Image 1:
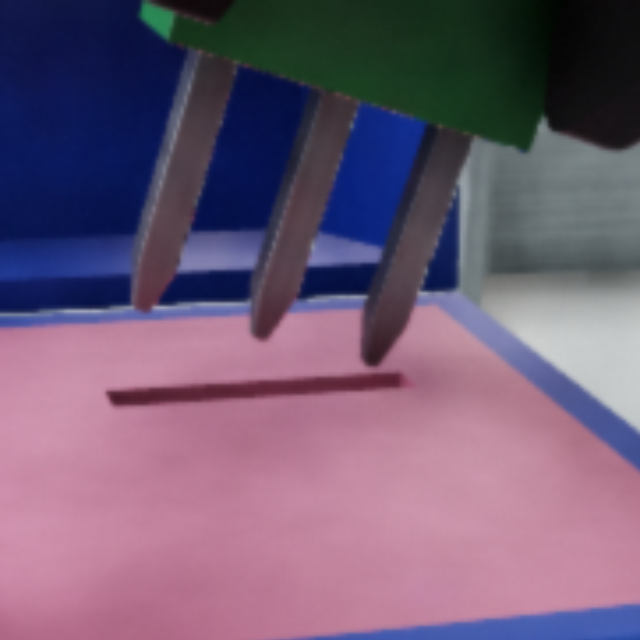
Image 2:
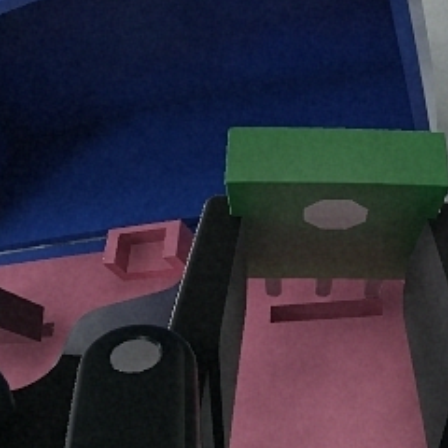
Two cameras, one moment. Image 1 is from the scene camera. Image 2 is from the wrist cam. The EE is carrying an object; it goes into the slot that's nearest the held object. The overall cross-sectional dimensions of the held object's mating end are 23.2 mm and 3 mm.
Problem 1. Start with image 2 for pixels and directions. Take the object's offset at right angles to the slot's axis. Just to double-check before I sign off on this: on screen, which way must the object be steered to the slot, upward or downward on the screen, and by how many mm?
Downward, 2.2 mm

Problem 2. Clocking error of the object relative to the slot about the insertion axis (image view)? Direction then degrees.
CCW 2 deg

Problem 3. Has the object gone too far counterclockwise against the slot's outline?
Yes

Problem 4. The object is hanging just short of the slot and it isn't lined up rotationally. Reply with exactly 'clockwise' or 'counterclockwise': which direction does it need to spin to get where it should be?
clockwise

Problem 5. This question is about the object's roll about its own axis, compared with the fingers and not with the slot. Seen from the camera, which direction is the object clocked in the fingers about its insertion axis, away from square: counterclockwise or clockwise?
counterclockwise

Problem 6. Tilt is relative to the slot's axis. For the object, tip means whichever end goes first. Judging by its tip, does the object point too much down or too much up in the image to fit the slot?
up

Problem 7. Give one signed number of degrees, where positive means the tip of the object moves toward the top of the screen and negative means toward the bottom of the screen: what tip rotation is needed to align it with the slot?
-2

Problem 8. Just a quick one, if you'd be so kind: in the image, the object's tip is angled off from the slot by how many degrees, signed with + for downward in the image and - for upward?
-2°

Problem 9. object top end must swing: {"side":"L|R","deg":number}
{"side":"L","deg":17}

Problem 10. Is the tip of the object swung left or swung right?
It's swung left.

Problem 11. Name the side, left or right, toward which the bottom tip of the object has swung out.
left
